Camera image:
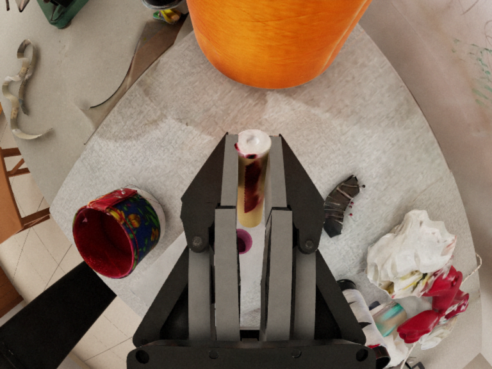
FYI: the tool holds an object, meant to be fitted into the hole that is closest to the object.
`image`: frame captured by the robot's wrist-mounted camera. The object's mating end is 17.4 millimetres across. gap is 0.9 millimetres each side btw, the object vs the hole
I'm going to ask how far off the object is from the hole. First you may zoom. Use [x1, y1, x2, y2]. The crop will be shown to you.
[190, 170, 310, 290]
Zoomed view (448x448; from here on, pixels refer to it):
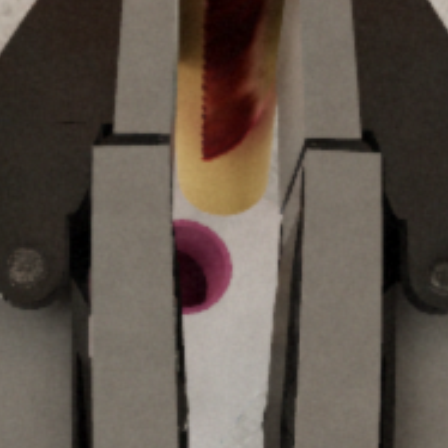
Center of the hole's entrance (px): (184, 266)
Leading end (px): (223, 176)
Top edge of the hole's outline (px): (184, 225)
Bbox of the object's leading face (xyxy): [177, 138, 268, 217]
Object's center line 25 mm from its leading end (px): (225, 102)
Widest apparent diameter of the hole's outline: 85 px
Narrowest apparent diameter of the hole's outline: 80 px
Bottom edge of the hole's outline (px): (183, 307)
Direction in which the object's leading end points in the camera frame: [0.00, 0.61, 0.79]
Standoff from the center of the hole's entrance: 35.3 mm
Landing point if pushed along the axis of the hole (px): (185, 232)
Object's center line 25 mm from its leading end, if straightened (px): (260, 121)
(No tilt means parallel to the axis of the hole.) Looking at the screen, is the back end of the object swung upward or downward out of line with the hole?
upward
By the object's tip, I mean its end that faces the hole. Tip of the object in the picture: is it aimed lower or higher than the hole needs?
lower
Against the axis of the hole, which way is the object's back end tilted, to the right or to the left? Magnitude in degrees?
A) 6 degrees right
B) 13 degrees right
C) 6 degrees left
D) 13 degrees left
D
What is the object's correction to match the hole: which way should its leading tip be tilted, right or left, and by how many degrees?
Left, 13 degrees
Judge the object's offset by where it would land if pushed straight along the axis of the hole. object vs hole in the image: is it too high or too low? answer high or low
high
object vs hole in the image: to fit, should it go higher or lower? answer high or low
low
